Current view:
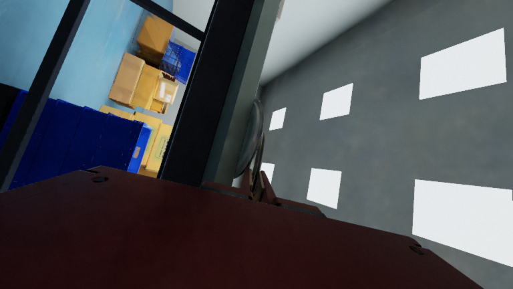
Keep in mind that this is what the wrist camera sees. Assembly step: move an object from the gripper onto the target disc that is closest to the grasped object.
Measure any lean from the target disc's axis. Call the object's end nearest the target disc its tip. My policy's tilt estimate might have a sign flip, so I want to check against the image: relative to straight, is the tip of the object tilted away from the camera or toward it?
The tip is tilted away from the camera.
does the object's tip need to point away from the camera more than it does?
no
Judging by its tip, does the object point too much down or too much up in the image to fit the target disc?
down
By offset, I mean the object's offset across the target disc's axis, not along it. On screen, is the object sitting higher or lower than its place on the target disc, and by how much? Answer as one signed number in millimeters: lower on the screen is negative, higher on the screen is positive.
-32 mm
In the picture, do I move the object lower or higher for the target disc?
Move it higher in the picture.
